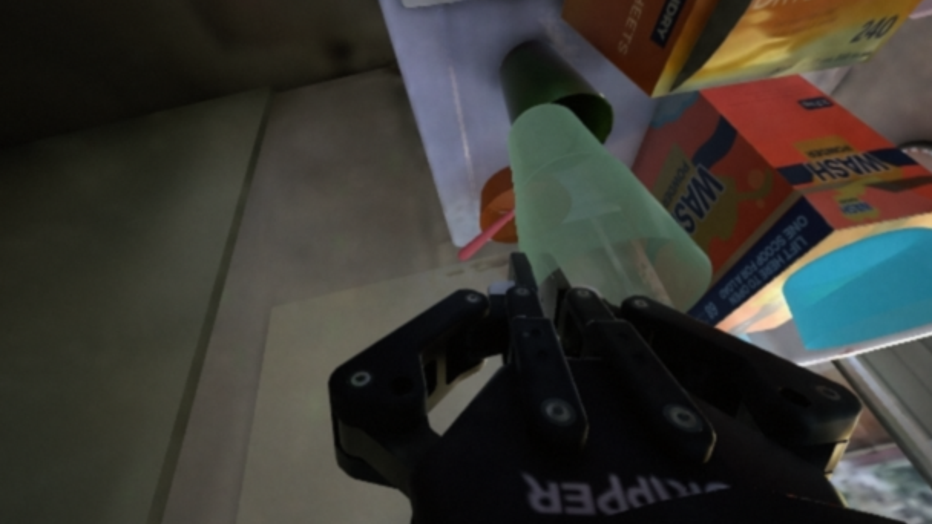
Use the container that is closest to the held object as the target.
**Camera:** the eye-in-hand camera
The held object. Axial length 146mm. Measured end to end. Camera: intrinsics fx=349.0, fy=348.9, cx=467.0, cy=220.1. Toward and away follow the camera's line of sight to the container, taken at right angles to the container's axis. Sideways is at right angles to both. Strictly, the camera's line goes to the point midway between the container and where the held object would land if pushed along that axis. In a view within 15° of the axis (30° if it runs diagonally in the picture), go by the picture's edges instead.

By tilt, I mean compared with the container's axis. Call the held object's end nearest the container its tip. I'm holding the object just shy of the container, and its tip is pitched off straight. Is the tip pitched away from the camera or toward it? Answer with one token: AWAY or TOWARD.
AWAY
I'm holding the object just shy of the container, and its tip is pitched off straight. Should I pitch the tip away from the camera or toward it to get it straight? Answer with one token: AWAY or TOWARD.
TOWARD
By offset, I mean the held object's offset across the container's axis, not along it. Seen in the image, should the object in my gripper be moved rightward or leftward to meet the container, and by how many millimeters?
Rightward, 14.6 mm
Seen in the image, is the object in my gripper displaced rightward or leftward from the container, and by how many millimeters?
Leftward, 14.6 mm
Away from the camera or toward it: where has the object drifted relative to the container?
Toward it
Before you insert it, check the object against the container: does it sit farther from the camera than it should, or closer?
Closer
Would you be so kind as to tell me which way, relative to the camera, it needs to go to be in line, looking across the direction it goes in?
Away from the camera
